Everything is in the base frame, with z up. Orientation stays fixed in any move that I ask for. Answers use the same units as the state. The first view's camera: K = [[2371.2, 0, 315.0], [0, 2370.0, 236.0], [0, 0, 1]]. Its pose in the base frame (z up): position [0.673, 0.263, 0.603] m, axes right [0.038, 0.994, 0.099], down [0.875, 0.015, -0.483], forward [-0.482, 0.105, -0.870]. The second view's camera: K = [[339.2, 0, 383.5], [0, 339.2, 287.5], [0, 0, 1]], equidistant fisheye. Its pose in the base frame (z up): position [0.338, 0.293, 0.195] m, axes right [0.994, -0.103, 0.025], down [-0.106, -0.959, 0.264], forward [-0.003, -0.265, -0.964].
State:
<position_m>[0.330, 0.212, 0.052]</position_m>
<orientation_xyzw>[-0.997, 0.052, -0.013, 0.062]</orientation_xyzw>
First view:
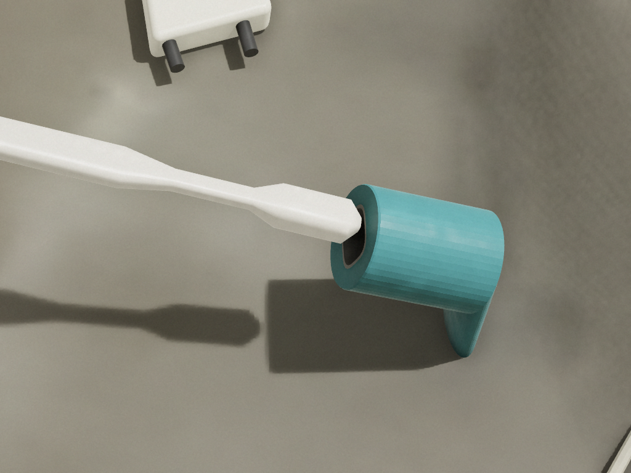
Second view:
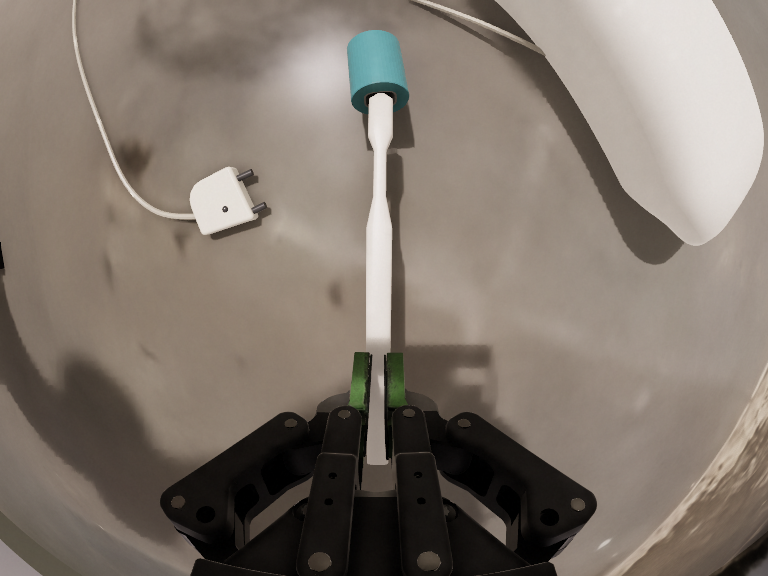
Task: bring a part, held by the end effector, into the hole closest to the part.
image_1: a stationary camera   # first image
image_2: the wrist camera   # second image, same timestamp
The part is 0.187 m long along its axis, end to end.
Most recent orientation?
[-0.997, 0.052, -0.013, 0.062]
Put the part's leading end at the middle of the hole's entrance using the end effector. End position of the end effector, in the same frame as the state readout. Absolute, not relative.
[0.330, 0.211, 0.045]
